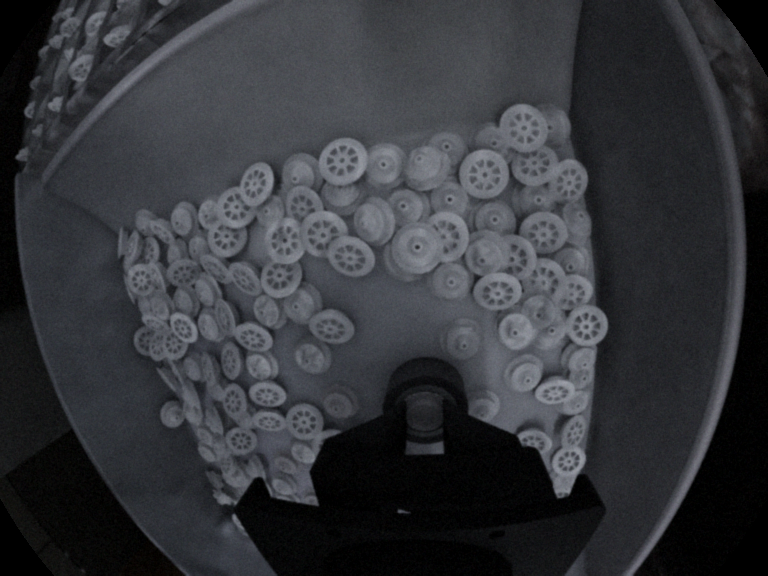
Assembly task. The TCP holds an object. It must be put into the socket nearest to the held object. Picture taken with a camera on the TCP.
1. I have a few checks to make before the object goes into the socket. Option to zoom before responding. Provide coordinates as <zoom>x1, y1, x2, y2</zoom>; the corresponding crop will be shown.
<zoom>380, 340, 490, 450</zoom>
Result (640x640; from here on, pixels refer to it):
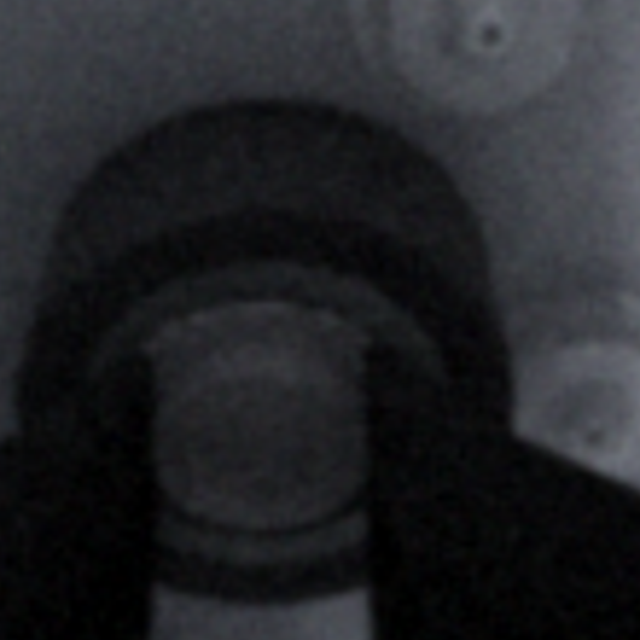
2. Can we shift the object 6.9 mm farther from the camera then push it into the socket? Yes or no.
No. Tilt the object's back end 8 degrees closer to the camera, pivoting on its leading end. Then make that move, and push it straight in.
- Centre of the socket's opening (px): (264, 422)
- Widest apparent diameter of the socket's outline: 302 px
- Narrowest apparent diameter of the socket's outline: 241 px
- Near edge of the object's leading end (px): (263, 294)
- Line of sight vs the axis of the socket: 35 degrees
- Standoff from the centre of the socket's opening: 7.0 mm
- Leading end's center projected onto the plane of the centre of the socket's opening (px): (262, 367)
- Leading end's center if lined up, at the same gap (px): (263, 461)
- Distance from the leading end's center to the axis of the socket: 6.9 mm
